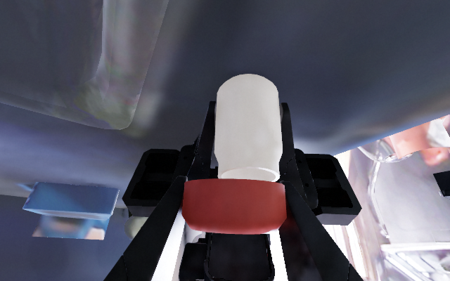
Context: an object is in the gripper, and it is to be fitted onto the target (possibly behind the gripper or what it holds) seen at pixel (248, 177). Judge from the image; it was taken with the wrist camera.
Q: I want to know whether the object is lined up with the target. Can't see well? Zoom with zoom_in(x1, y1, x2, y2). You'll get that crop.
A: zoom_in(130, 90, 310, 270)
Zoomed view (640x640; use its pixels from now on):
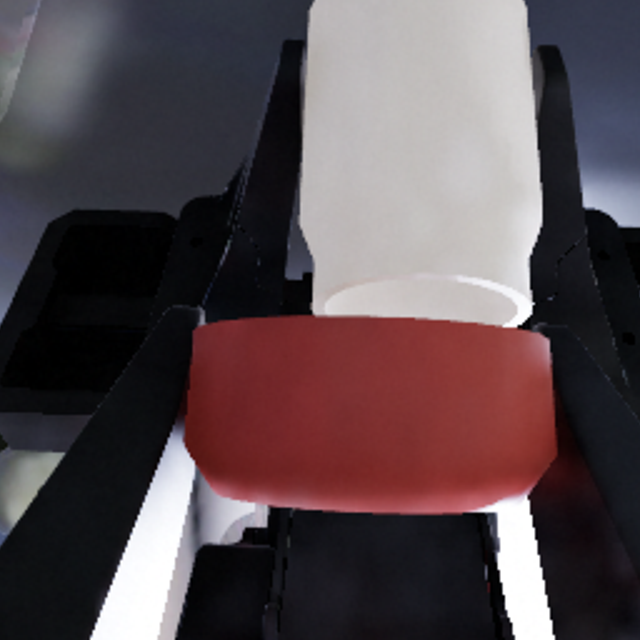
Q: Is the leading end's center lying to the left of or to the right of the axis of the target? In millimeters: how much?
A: 7.0 mm left
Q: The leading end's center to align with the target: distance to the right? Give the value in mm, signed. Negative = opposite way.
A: 7.0
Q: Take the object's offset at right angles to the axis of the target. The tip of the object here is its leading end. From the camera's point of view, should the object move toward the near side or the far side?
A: Toward the far side.
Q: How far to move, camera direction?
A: 23.2 mm away from the camera.
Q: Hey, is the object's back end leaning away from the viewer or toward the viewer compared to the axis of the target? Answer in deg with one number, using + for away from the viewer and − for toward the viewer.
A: 9.1
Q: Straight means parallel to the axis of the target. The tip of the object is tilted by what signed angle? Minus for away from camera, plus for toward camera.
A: +9.1°
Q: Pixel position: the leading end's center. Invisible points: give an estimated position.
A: [368, 340]
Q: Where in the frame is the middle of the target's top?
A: [419, 312]
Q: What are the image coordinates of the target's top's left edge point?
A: [311, 310]
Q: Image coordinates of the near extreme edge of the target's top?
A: [423, 273]
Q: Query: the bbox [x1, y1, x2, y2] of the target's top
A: [313, 274, 532, 341]
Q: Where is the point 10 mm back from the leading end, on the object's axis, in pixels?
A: [367, 428]
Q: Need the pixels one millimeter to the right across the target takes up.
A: 6.4
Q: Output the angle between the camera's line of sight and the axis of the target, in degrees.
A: 72.5
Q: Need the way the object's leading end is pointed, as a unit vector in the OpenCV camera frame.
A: [0.03, -0.94, 0.33]
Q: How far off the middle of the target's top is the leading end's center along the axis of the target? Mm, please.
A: 10.9 mm
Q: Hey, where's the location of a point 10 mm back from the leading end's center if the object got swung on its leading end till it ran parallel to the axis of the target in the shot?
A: [366, 427]
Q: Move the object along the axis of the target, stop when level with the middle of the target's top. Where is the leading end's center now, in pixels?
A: [370, 256]
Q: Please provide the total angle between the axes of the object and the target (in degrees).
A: 9.1
